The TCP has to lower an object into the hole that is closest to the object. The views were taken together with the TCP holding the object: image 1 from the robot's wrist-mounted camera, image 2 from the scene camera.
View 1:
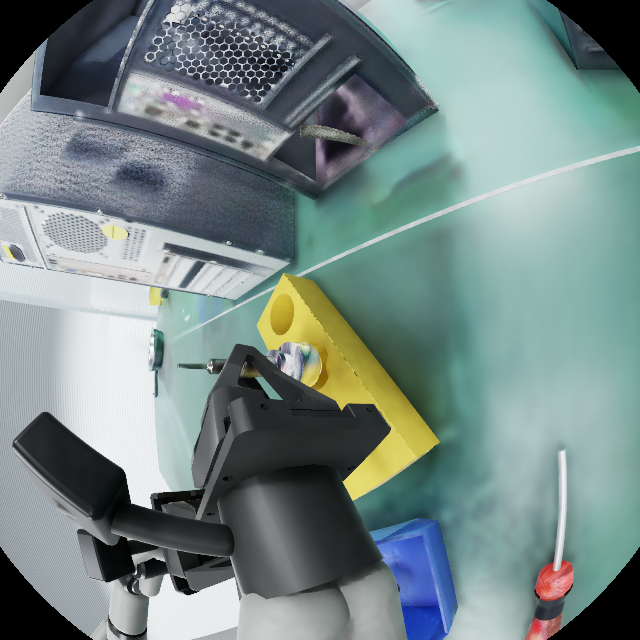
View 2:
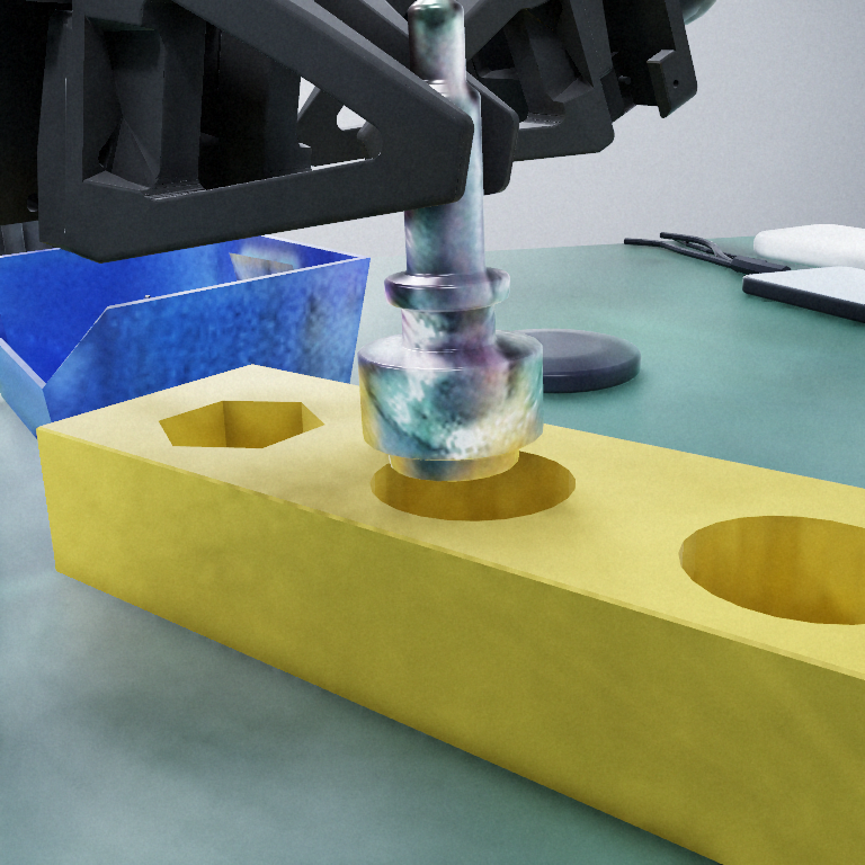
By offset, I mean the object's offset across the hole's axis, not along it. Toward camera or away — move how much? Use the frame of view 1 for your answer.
3.9 mm away from the camera.
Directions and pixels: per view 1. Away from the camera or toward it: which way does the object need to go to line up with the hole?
away
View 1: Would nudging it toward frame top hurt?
Yes
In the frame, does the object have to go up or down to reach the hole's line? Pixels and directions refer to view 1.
It has to go down in the frame.
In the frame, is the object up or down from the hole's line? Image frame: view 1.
It's up from the line in the frame.
